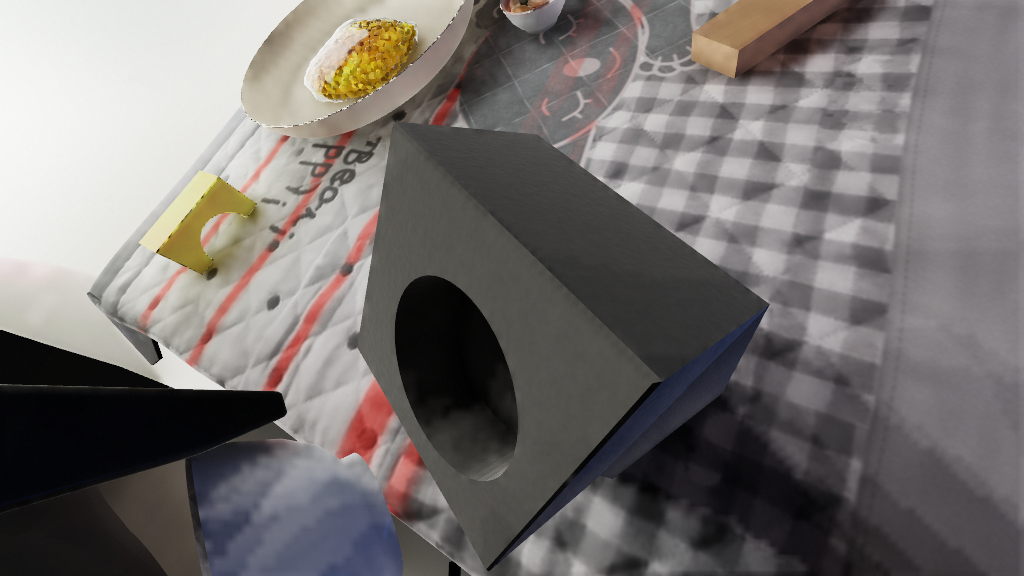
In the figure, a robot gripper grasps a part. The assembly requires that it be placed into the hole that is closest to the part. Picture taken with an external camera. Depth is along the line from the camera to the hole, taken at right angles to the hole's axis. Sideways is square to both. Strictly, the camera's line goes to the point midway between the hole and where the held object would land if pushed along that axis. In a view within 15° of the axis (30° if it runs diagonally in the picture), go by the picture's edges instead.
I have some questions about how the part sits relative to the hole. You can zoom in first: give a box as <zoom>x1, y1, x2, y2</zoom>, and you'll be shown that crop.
<zoom>120, 76, 620, 576</zoom>
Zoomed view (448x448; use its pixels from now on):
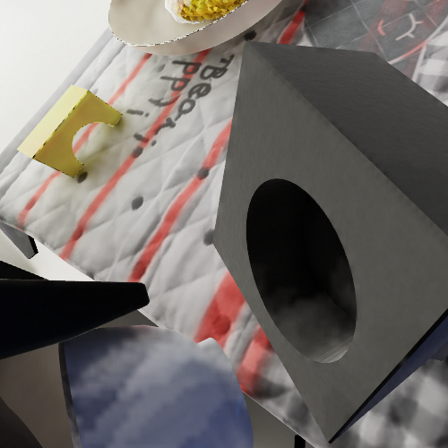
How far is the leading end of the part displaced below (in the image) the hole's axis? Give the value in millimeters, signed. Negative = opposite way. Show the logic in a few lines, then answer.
Leading end at x=227, y=392, hole at x=291, y=270
Gap along the axis ≈ 19.5 mm
Pushed straight in, it lands at x=312, y=342
Its miss has a component of 73.6 px down in the image
Scale that way ≈ 4.66 px/mm
Offset = 73.6 / 4.66 = 15.8 mm
Answer: 15.8
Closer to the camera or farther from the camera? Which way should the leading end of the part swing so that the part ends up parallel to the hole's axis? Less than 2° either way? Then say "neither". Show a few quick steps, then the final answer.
If it were straight, the part would be seen about 76° from end-on
It's seen about 79° from end-on
Its rear end leans 79 - 76 = 3° farther from the camera, so its leading end points closer to the camera
Answer: Farther
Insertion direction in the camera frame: [0.73, -0.19, 0.66]
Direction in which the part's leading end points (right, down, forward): [0.76, -0.21, 0.61]
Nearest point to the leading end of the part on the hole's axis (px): x=203, y=306
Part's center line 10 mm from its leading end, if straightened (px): x=170, y=426
